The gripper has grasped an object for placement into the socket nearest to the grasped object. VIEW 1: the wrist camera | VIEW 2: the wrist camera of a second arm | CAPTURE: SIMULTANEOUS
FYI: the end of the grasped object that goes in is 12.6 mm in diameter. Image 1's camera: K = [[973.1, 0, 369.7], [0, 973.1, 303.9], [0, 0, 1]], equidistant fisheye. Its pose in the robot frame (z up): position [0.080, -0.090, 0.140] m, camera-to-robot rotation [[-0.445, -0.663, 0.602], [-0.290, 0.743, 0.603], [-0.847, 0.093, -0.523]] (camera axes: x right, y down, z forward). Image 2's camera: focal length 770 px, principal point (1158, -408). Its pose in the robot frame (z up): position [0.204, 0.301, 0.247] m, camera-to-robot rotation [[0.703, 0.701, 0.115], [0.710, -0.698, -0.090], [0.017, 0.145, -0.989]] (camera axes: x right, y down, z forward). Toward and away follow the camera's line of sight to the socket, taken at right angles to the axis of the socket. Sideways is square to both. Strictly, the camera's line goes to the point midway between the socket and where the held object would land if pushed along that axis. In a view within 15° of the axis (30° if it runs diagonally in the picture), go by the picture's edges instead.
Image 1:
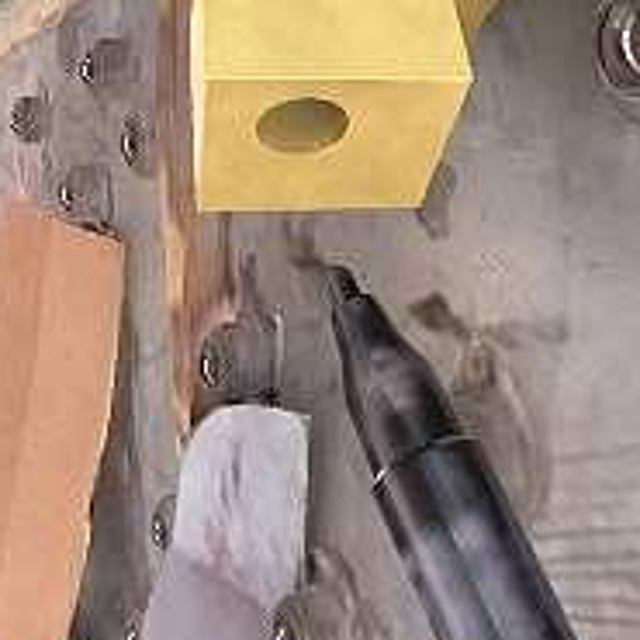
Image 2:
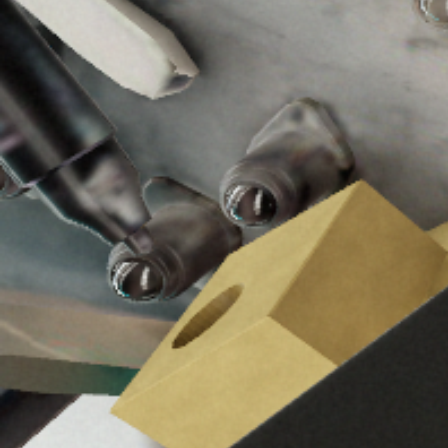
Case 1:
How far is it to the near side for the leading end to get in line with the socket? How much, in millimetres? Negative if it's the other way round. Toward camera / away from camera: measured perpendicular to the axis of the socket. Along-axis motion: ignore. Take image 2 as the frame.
+0.7
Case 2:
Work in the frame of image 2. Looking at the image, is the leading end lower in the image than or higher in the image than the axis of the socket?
Higher
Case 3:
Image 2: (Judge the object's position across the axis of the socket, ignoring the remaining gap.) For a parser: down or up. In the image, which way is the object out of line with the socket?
up
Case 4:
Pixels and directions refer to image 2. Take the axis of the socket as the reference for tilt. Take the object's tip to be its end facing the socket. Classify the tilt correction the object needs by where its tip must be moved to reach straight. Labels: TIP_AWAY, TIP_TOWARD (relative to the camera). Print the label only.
TIP_AWAY
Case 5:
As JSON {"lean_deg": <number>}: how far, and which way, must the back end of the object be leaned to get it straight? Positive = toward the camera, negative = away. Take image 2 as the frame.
{"lean_deg": 13}
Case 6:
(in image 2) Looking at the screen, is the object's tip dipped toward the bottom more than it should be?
Yes
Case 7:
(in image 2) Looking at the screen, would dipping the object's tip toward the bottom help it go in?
No
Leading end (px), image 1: (333, 267)
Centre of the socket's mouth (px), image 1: (302, 127)
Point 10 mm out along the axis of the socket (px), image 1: (309, 184)
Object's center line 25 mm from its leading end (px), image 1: (408, 428)
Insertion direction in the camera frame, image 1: [-0.13, -0.89, 0.43]
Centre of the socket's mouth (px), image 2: (209, 314)
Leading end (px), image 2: (149, 253)
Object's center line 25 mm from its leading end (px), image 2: (85, 175)
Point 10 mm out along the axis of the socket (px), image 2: (178, 293)
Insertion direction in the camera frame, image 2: [0.38, 0.86, 0.33]
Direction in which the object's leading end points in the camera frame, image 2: [0.51, 0.86, 0.10]
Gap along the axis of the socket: 22.9 mm
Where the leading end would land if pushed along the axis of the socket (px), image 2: (220, 303)
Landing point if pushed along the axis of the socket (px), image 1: (316, 131)
